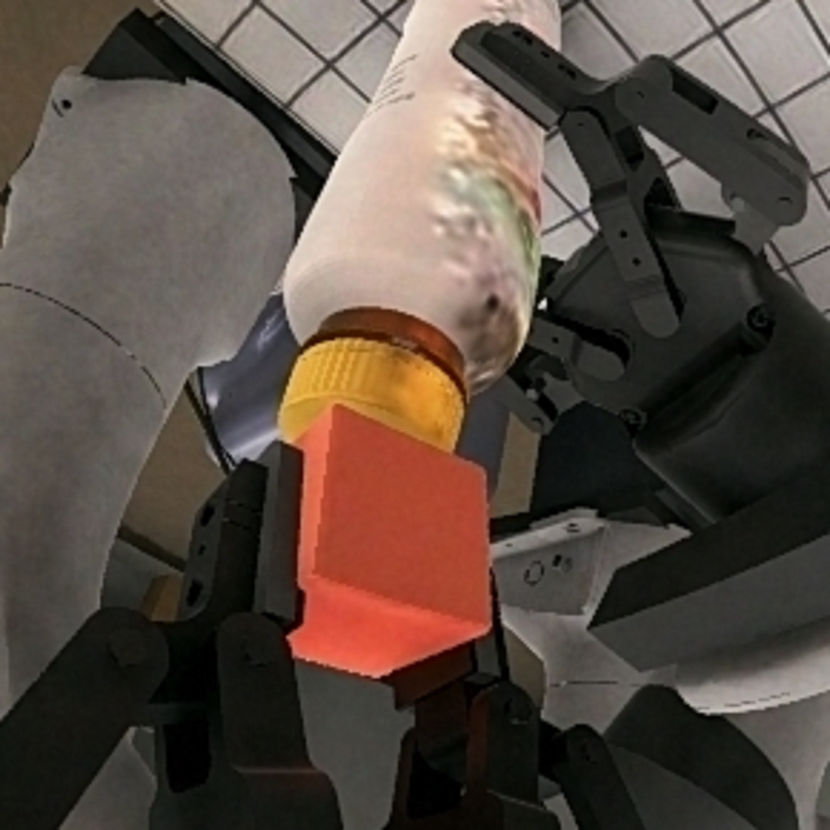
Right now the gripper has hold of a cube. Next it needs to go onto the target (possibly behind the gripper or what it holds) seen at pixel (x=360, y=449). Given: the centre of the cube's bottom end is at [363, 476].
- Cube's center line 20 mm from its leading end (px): [356, 564]
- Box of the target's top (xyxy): [278, 397, 446, 492]
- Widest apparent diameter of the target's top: 175 px
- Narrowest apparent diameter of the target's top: 82 px
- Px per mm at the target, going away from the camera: 2.2
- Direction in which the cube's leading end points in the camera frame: [0.07, -0.64, 0.77]
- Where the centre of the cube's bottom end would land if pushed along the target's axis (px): [374, 441]
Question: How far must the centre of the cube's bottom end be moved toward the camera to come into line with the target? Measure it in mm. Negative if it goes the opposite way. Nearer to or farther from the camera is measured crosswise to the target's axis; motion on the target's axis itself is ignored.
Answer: -5.2
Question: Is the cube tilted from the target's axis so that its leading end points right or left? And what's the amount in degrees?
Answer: 10° left
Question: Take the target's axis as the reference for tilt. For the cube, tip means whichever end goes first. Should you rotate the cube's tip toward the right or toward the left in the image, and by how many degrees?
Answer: Toward the right, 10°
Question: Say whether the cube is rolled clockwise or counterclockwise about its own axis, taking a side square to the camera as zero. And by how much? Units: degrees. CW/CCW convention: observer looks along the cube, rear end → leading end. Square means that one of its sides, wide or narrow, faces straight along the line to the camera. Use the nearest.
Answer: 31° clockwise
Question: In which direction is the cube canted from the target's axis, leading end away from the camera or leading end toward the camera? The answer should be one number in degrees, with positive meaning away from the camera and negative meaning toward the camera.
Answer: 8
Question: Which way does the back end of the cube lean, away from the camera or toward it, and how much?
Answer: Toward the camera, 8 degrees.
